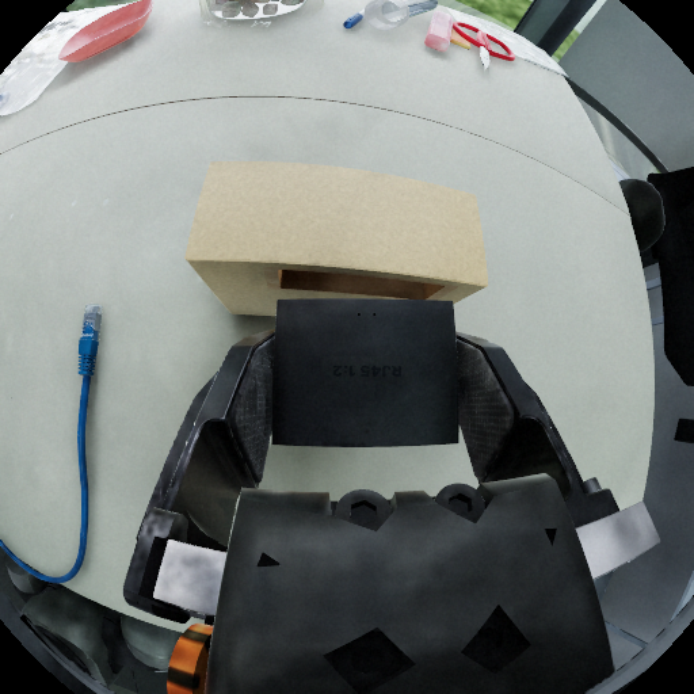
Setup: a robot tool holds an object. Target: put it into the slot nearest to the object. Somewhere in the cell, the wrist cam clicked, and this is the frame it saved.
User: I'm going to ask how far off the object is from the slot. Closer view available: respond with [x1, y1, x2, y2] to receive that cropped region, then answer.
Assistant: [190, 230, 500, 540]
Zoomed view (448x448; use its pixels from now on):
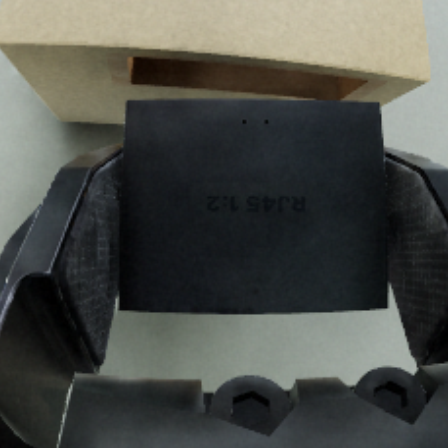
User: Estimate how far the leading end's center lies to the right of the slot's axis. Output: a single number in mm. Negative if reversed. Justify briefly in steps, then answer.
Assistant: Leading end at x=253, y=112, slot at x=246, y=80
Gap along the axis ≈ 8.7 mm
Pushed straight in, it lands at x=253, y=76
Its miss has a component of 7.1 px to the right
Scale that way ≈ 4.17 px/mm
Offset = 7.1 / 4.17 = 1.7 mm
So: 1.7
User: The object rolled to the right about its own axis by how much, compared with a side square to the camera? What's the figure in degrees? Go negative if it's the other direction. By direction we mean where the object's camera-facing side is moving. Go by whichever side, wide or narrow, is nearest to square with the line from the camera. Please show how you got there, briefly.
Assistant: Across its leading end, its midline runs from x=133, y=112 to x=369, y=114
Square to the camera, that would run from x=135, y=114 to x=370, y=112
So it's rolled about 3° to the right
So: 3
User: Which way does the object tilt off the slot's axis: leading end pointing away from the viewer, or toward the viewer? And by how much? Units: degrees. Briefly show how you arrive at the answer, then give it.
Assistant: If it were straight, the object would be seen about 75° from end-on
It's seen about 72° from end-on
Its tail end leans 75 - 72 = 3° toward the viewer, so its leading end points away from the viewer
So: away, 3 degrees
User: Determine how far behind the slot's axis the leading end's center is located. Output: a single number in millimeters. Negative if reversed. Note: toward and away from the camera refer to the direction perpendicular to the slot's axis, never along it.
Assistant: -2.7
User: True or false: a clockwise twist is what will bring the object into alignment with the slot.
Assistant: True
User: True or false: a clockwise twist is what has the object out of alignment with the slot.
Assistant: False
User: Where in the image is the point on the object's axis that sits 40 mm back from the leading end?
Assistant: x=253, y=288
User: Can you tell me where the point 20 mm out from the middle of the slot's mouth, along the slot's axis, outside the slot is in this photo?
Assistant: x=244, y=162
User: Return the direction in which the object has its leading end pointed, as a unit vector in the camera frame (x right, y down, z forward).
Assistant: [0.01, -0.98, 0.19]
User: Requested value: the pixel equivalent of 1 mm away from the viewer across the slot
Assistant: 1.4
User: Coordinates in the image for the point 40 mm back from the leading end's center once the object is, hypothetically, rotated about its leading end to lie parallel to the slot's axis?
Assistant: x=248, y=287
